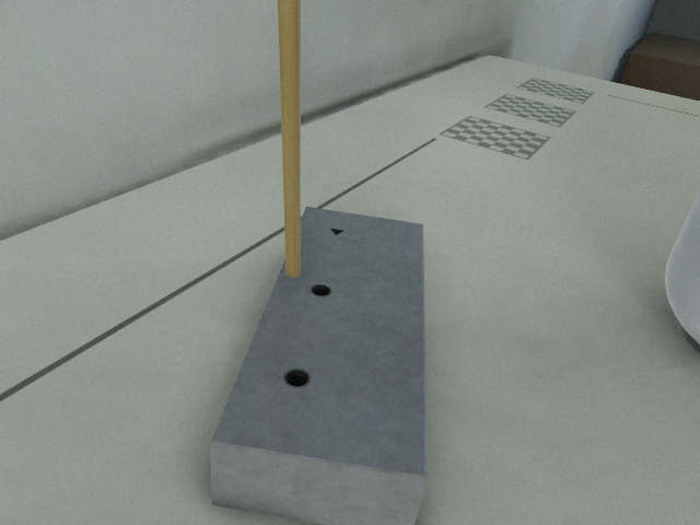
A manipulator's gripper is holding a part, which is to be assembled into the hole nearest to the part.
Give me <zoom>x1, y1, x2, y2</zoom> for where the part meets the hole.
<zoom>220, 220, 350, 350</zoom>
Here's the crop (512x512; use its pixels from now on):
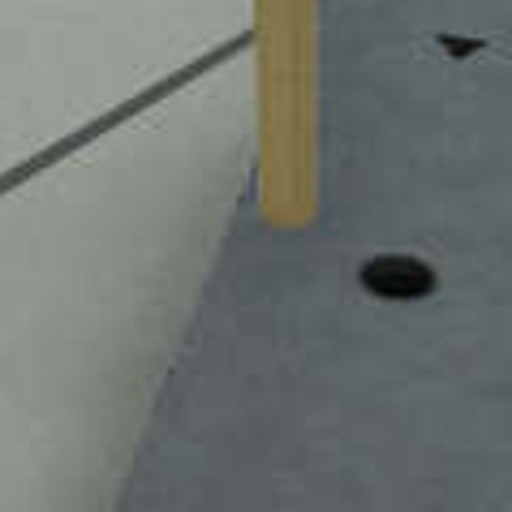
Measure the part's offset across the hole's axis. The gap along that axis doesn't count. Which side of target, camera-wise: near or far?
Near.
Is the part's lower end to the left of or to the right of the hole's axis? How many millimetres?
10.1 mm left
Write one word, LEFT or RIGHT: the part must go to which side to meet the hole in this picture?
RIGHT
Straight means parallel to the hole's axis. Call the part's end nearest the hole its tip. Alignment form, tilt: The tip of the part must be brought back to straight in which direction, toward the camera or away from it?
The tip must be brought back 8° toward the camera.
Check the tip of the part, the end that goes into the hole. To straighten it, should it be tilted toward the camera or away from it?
Toward the camera
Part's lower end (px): [288, 213]
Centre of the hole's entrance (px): [397, 277]
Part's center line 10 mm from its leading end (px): [287, 122]
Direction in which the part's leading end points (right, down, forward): [-0.05, 0.77, 0.64]
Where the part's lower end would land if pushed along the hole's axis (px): [281, 311]
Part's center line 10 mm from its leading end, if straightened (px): [295, 113]
